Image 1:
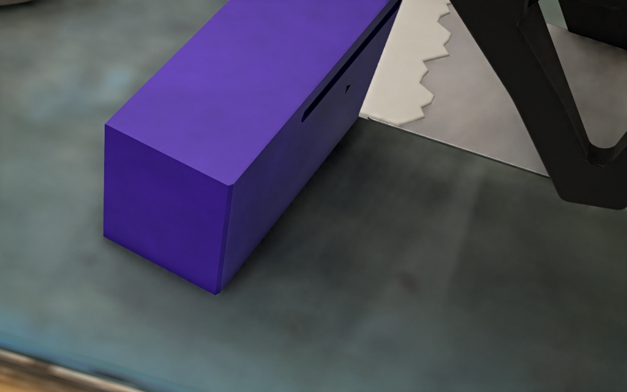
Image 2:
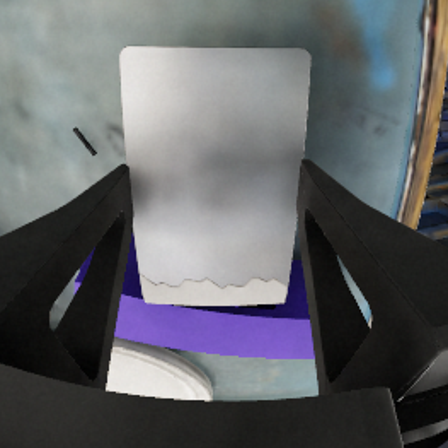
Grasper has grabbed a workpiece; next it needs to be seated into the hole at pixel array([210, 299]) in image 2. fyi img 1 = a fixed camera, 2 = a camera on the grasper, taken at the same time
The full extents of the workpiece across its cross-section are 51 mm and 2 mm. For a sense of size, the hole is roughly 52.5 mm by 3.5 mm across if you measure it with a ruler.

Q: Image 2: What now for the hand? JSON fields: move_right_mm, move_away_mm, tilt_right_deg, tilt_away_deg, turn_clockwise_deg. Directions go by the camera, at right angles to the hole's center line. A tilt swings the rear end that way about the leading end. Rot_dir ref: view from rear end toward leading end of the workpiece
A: {"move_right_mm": -2.2, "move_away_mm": 7.7, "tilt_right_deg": 13, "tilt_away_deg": 1, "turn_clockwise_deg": 0}
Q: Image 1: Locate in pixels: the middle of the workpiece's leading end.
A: x=385, y=44
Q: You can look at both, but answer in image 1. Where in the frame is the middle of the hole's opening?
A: x=354, y=56
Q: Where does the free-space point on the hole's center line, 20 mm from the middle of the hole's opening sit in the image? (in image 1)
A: x=429, y=91
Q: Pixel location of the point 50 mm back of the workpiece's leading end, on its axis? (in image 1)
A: x=592, y=110
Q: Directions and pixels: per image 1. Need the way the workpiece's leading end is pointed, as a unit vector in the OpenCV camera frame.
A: [-0.95, -0.31, 0.06]
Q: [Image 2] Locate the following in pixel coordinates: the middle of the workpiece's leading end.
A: x=214, y=304
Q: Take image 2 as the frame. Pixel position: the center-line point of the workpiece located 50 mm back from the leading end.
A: x=214, y=193
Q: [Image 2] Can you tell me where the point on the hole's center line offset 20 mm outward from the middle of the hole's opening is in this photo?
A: x=221, y=266
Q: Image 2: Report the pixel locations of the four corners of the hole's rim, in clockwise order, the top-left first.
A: x=142, y=284, x=275, y=303, x=276, y=310, x=141, y=290
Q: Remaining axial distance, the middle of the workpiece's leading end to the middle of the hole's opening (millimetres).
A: 7.1 mm
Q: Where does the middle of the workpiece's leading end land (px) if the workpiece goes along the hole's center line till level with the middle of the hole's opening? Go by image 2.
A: x=210, y=315
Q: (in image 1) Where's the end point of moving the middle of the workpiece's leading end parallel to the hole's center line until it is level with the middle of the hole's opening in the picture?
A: x=358, y=31
